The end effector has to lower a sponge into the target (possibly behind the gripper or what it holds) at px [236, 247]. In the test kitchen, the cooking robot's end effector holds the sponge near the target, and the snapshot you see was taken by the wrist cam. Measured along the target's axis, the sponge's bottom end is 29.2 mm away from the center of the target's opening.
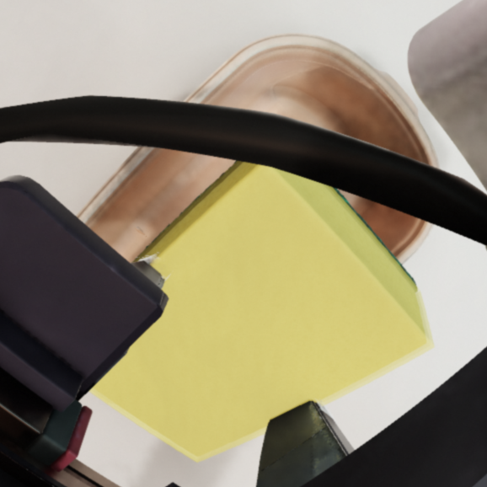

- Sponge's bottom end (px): [235, 293]
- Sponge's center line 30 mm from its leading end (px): [220, 353]
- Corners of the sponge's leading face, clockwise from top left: [85, 305], [275, 120], [417, 280], [212, 401]
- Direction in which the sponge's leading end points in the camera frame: [0.14, -0.59, 0.79]
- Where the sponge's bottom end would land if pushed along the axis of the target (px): [234, 272]
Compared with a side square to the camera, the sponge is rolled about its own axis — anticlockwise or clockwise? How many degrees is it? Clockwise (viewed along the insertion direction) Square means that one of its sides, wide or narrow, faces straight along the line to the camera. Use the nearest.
Clockwise, 32°
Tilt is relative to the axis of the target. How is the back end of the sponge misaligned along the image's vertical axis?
Tilted down
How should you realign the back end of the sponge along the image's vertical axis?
Tilt it up
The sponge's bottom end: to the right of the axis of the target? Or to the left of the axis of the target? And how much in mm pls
Left, 1 mm
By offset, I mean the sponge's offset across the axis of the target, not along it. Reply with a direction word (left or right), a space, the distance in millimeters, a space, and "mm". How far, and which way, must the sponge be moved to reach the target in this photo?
right 1 mm
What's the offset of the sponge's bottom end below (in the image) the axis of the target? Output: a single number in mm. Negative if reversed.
11
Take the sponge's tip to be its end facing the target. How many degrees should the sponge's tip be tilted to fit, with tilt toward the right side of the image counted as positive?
-10°
